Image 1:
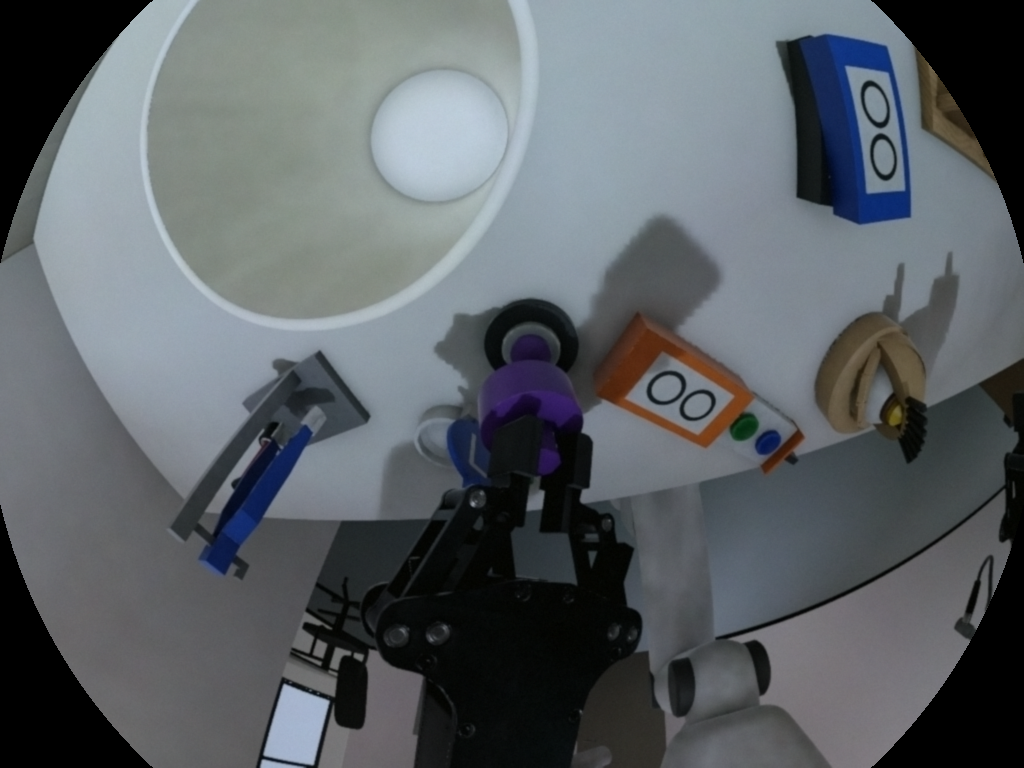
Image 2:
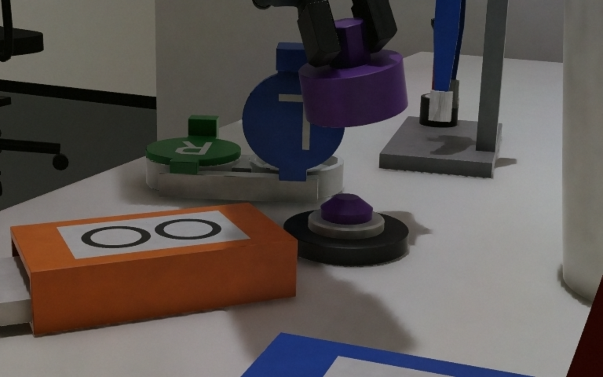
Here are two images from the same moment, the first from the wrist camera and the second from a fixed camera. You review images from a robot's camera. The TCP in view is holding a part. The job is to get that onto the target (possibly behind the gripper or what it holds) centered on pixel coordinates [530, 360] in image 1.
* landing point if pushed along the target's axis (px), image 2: (353, 197)

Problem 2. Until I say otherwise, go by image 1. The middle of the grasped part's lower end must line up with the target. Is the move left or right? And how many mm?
right, 0.8 mm

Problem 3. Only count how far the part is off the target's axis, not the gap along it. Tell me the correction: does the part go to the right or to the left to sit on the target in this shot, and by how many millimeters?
To the right, 0.8 millimeters
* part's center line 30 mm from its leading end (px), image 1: (538, 457)
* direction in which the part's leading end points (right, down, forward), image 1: [-0.11, -0.63, 0.77]

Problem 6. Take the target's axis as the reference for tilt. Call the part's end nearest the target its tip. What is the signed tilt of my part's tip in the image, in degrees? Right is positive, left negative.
-11°

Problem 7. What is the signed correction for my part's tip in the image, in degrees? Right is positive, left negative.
11°

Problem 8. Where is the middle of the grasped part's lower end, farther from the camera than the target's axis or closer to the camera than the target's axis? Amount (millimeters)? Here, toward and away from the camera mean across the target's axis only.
closer, 2.2 mm
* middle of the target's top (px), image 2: (347, 196)
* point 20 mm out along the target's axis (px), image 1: (528, 384)
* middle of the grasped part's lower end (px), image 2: (356, 110)
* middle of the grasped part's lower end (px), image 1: (525, 398)
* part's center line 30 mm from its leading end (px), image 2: (345, 30)
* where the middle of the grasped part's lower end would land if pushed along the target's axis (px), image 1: (528, 356)

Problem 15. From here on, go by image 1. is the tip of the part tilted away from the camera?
no

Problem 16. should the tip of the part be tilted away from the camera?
yes

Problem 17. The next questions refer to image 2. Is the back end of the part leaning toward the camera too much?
Yes

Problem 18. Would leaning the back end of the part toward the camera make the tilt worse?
Yes
